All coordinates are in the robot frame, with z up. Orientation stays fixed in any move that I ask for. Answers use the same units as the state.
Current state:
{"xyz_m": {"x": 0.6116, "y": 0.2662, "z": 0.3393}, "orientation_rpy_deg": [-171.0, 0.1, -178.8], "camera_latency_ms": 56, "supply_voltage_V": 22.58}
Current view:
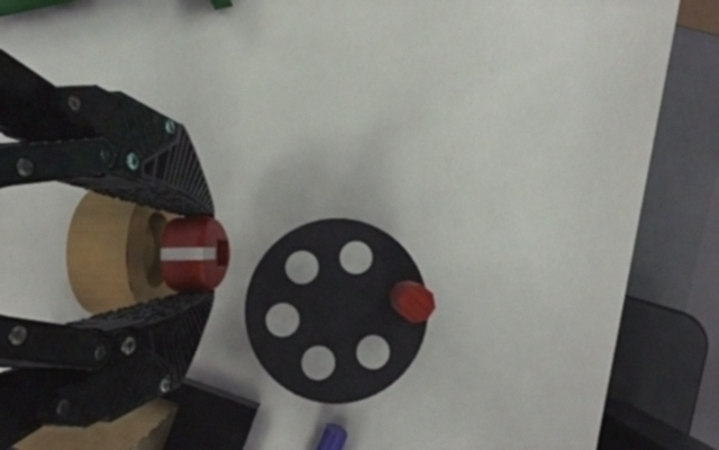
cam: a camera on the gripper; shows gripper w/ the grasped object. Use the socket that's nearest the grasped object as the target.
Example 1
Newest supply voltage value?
22.58 V
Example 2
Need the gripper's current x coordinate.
0.6116 m
